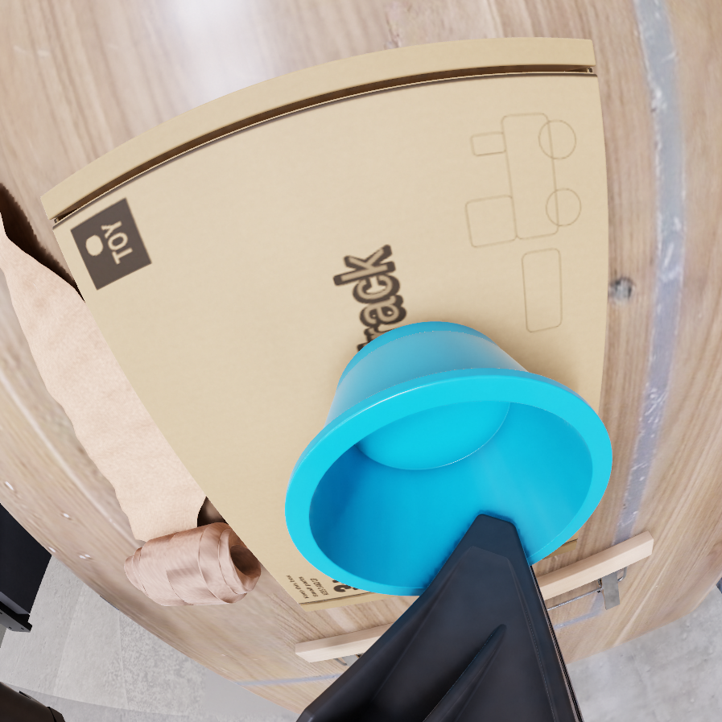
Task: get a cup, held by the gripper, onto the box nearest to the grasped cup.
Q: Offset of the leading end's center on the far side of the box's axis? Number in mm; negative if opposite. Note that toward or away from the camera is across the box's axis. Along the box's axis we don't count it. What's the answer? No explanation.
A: -10.6
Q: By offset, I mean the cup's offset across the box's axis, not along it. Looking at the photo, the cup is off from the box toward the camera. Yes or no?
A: Yes
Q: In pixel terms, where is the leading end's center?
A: [426, 404]
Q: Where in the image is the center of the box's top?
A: [392, 436]
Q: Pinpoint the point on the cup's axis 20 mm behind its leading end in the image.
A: [439, 450]
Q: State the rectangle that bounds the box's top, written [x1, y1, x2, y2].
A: [49, 71, 599, 605]
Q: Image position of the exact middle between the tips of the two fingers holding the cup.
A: [502, 527]
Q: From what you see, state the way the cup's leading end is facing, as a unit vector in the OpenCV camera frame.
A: [-0.14, -0.62, 0.78]
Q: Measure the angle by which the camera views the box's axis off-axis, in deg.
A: 40.9°
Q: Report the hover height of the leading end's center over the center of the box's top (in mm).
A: 1.3 mm
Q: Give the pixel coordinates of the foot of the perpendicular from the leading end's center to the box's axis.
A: [393, 438]
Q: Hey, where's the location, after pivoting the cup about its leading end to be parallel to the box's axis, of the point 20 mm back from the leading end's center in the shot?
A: [439, 449]
